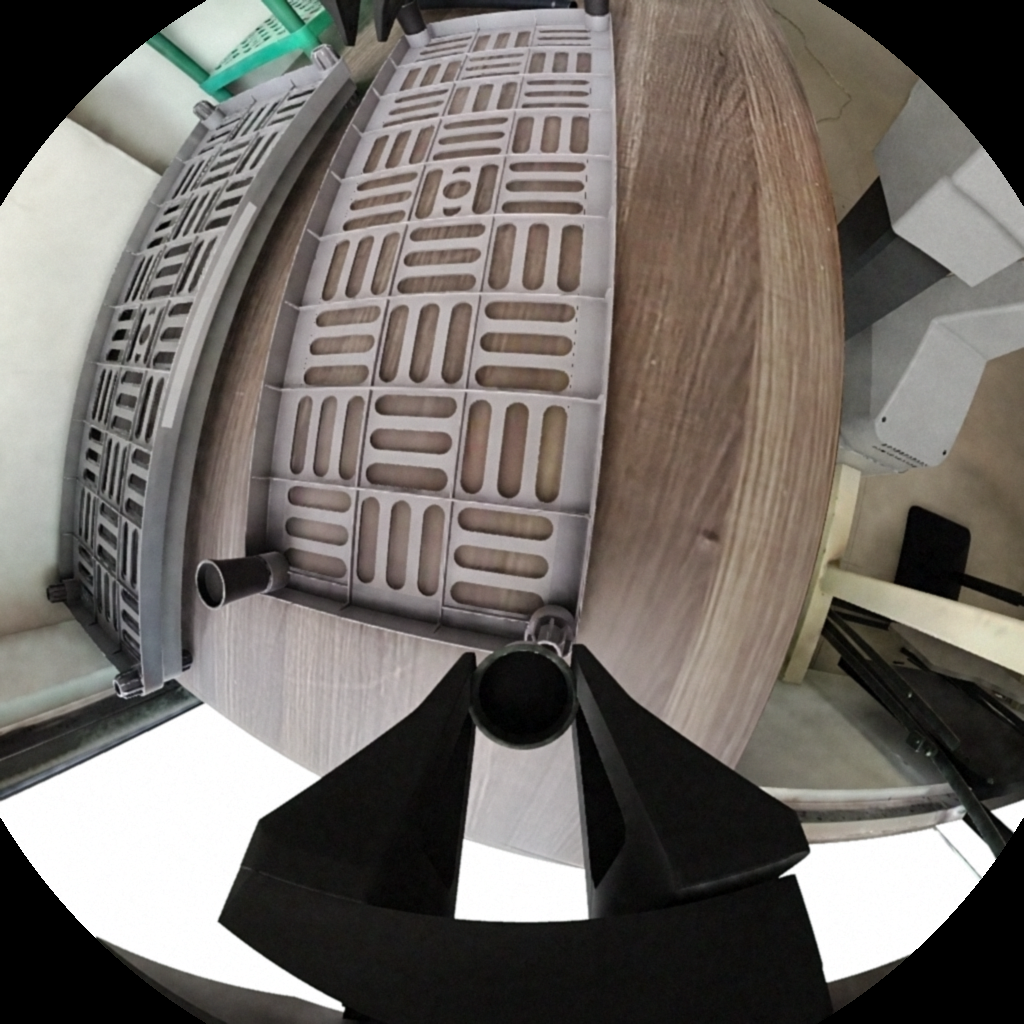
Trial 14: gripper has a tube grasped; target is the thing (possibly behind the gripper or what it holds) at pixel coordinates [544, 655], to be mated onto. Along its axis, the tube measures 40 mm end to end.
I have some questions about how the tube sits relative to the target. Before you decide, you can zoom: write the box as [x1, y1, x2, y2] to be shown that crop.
[400, 560, 620, 780]
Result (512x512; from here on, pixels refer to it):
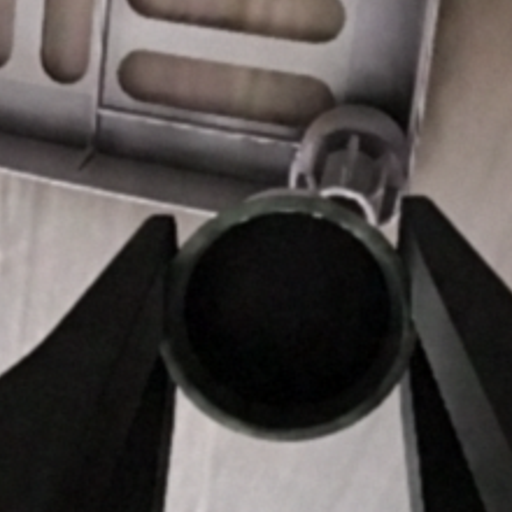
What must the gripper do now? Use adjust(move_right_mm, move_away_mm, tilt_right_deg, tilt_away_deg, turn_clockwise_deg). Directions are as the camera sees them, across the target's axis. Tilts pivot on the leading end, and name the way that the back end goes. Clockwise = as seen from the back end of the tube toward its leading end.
adjust(5.7, 5.8, -4, 16, 0)
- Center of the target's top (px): (337, 223)
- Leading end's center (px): (288, 262)
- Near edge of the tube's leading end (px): (309, 189)
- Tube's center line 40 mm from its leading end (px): (287, 323)
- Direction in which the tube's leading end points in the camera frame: [0.03, 0.22, 0.97]
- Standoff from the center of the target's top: 34.5 mm
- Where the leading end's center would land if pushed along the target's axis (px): (315, 186)
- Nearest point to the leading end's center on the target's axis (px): (314, 305)
